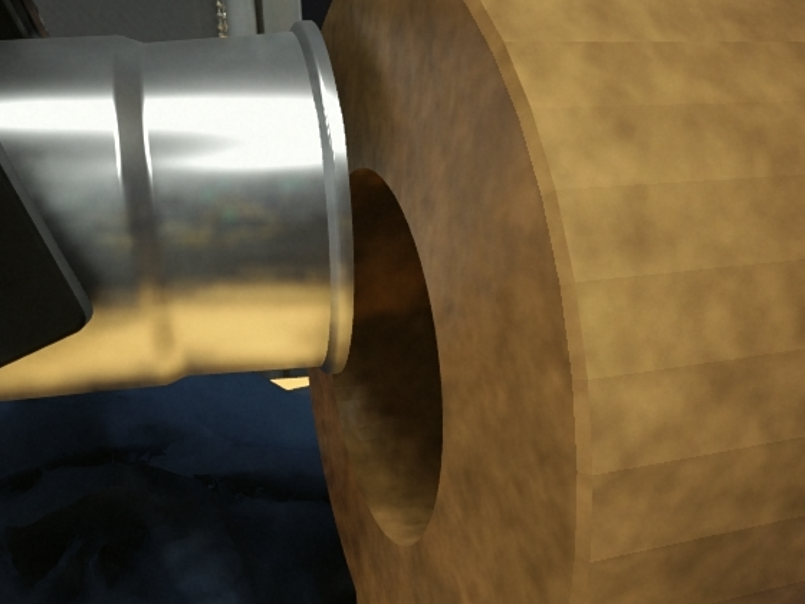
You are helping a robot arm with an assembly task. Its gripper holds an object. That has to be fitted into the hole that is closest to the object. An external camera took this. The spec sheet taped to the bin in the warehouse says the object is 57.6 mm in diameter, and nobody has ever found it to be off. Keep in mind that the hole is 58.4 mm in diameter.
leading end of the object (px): (318, 206)
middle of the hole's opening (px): (369, 357)
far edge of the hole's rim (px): (328, 344)
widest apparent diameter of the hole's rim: 380 px
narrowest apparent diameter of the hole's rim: 108 px
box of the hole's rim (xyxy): [325, 168, 442, 545]
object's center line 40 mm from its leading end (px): (74, 225)
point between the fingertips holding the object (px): (71, 338)
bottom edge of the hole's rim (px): (385, 534)
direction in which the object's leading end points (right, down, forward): [0.98, -0.11, 0.17]
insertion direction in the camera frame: [0.96, -0.11, 0.24]
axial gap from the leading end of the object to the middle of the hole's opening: 3.3 mm
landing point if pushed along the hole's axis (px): (336, 205)
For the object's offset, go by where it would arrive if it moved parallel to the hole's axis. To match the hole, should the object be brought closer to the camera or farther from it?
Closer
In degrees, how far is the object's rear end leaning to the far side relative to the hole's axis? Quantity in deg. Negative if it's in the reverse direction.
4
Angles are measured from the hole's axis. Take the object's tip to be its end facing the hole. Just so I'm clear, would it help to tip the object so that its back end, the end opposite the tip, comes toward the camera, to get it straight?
Yes
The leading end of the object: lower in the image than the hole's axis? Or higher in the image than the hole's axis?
higher
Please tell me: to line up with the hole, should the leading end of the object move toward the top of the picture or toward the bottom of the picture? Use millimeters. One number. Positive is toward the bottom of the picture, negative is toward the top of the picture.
25.5
